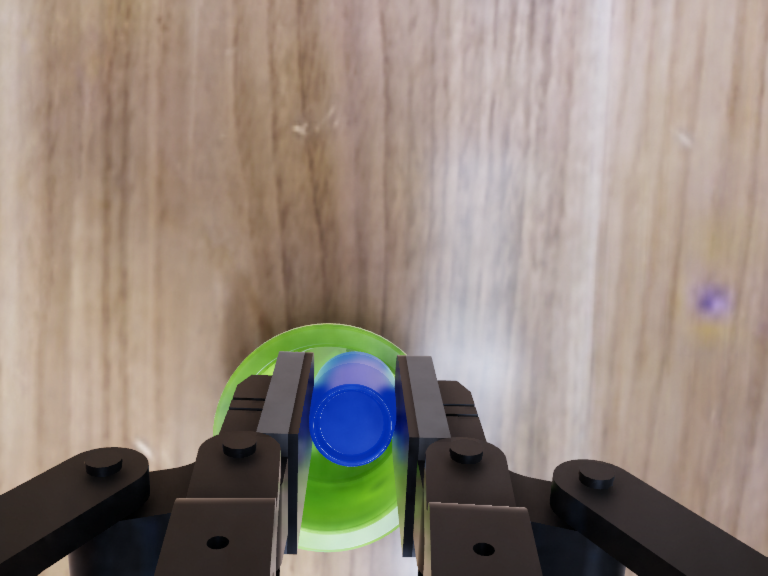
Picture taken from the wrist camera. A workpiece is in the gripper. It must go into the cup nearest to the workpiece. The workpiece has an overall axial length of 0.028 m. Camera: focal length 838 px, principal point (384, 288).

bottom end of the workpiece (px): (355, 393)
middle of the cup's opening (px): (327, 439)
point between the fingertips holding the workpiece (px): (353, 413)
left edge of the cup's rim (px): (234, 439)
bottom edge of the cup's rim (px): (327, 531)
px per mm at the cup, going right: 4.5
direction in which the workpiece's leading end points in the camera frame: [-0.01, -0.09, 1.00]
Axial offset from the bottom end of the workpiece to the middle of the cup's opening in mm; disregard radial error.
Hard to tell from nearly end-on: probably 0 to 12 mm. A side view would settle it.
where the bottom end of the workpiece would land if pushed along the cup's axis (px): (355, 389)
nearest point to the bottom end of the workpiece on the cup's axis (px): (326, 444)
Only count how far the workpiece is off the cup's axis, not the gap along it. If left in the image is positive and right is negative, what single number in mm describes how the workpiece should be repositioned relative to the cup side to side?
+6.2 mm
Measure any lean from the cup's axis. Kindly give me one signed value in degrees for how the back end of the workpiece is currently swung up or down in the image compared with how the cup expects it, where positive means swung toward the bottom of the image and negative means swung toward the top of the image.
+3°
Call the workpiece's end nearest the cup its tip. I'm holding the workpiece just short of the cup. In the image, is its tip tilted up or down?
Up
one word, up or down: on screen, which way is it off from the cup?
up
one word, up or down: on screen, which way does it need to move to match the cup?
down
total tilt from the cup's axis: 3 degrees
